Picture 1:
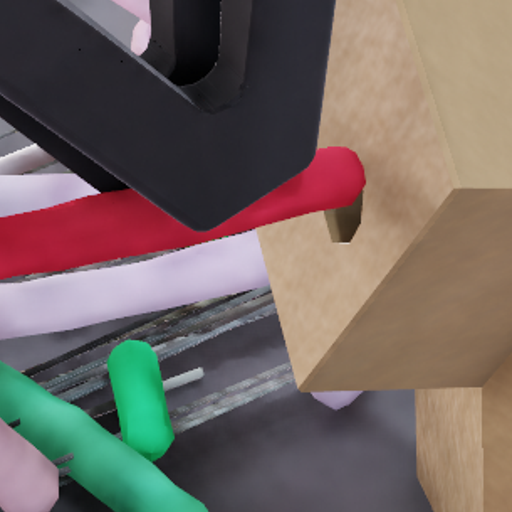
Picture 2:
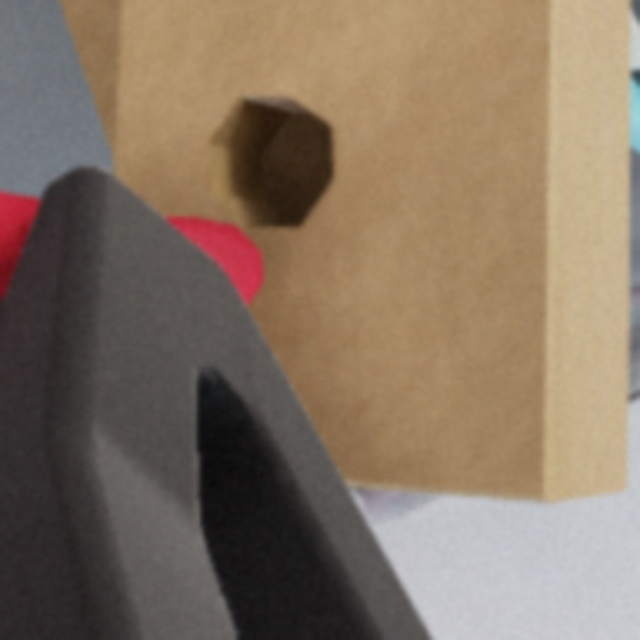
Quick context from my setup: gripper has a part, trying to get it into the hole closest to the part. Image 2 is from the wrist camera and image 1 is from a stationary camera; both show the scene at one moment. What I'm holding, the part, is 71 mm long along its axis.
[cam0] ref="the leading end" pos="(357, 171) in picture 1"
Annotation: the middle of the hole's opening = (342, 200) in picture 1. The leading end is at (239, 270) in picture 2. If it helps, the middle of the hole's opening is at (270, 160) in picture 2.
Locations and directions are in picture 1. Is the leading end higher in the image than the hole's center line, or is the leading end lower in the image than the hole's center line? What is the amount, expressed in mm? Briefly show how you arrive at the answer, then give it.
Leading end at (357, 171), hole at (342, 200)
Gap along the axis ≈ 1.9 mm
Pushed straight in, it lands at (373, 172)
Its miss has a component of 29.1 px toward the top of the picture
Scale that way ≈ 9.7 px/mm
Offset = 29.1 / 9.7 = 3.0 mm
=> 3.0 mm higher
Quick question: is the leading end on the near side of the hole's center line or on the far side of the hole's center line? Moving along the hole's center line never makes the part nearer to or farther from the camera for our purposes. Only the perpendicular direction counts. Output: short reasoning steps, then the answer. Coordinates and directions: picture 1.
Picture 1: leading end at (357, 171), hole at (342, 200)
Picture 2: leading end at (239, 270), hole at (270, 160)
Let g be the gap along the axis, d the offset away from picture 1's camera, and s the offset downward in picture 1
s ≈ -3.0 mm
In picture 1 it looks -1.5 mm out along the axis: 0.89 g + 0.46 d = -1.5
In picture 2 it looks 7.6 mm across the axis (down is positive): -0.93 d - 0.36 s = 7.6
Solving: g = 1.9 mm, d = -7.0 mm
=> Near side
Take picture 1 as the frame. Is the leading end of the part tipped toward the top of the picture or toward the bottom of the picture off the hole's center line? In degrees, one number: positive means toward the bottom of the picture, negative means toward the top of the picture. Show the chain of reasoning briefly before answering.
Leading end at (357, 171)
30 mm back along its center line: (98, 223)
If it were straight, that would be at (86, 169)
The difference has a component of 53.5 px toward the bottom of the picture
At about 10.33 px/mm, that's 53.5 / 10.33 = 5.2 mm
Its tail end leans asin(5.2 / 30) = 10° that way, so its leading end points toward the top of the picture
=> -10
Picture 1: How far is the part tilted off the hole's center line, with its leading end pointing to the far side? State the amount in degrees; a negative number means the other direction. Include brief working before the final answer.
If it were straight, the part would be seen about 62° from end-on
It's seen about 59° from end-on
Its tail end leans 62 - 59 = 3° to the near side, so its leading end points to the far side
=> 3
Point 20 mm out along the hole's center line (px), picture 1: (168, 200)
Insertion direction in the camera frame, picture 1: [0.89, 0.05, 0.45]
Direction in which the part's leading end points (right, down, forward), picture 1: [0.85, -0.12, 0.52]
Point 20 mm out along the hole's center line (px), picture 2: (159, 134)
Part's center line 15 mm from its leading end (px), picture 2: (116, 249)
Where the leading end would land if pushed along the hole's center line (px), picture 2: (249, 272)
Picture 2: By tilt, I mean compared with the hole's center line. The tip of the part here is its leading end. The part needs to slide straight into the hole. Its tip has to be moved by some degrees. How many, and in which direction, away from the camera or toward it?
11 degrees, away from the camera.
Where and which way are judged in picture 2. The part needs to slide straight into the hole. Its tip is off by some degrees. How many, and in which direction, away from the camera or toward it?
11 degrees, toward the camera.
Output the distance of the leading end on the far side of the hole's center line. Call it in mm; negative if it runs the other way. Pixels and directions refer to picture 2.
0.2
